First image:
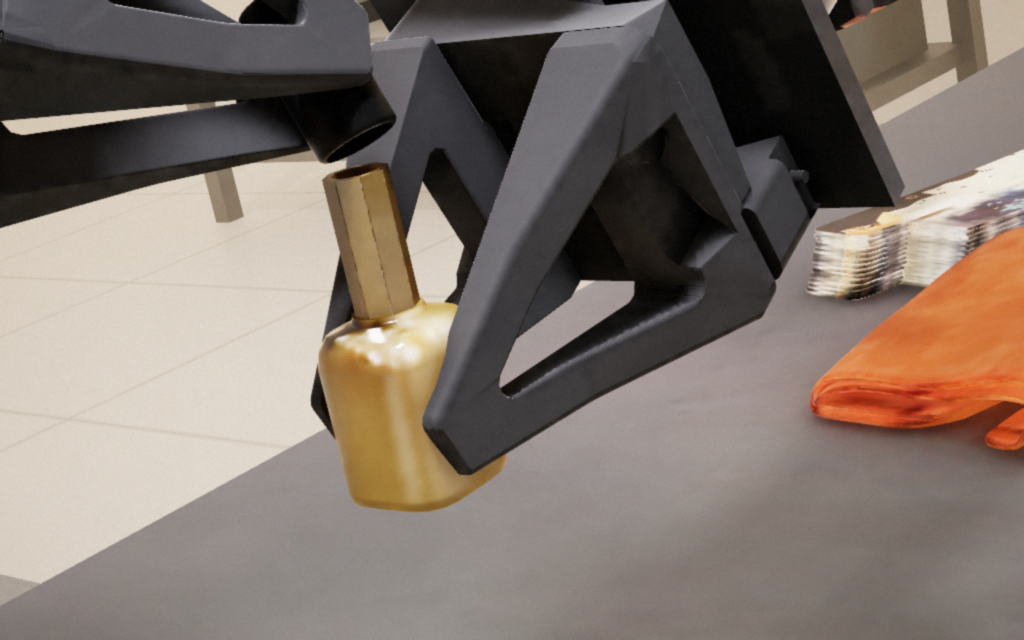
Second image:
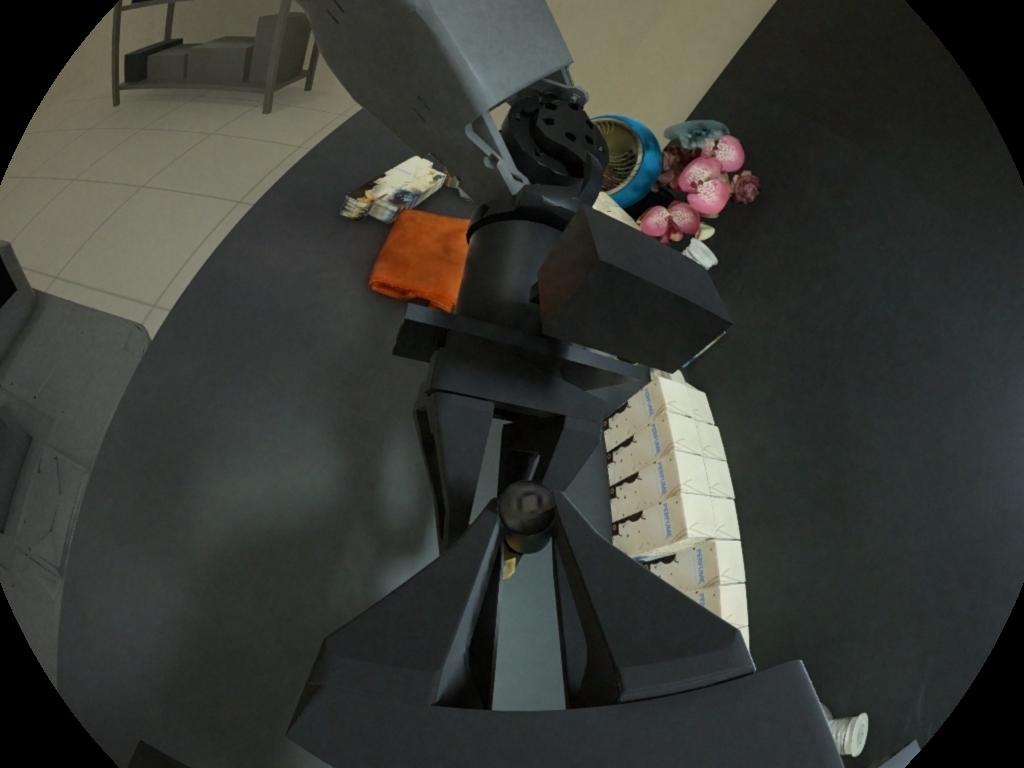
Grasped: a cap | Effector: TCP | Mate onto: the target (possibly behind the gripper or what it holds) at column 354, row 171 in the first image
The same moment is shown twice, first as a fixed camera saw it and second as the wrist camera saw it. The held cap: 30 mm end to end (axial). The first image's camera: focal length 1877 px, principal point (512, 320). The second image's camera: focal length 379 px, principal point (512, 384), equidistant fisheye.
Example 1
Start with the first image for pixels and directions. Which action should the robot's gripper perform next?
Tilt the cap's rear end 17° to the right and 21° nearer to the camera, pivoting on its leading end. Shift the cap 2.0 mm to the left. Then slide it straight on.
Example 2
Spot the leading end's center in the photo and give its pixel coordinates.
(359, 142)
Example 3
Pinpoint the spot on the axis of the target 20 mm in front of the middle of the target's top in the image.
(328, 59)
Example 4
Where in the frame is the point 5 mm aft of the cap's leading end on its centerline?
(345, 118)
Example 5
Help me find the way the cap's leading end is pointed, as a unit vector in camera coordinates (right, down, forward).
[0.51, 0.86, -0.06]
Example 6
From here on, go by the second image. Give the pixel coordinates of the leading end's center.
(528, 531)
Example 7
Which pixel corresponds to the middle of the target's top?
(519, 538)
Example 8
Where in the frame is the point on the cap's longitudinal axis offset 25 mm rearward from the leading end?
(527, 511)
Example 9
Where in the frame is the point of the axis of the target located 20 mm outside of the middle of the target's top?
(547, 526)
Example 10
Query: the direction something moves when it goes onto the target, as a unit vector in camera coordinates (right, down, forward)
[-0.41, 0.52, 0.75]
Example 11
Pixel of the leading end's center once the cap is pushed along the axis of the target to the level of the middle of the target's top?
(522, 534)
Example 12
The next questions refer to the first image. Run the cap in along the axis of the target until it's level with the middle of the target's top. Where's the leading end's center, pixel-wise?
(365, 168)
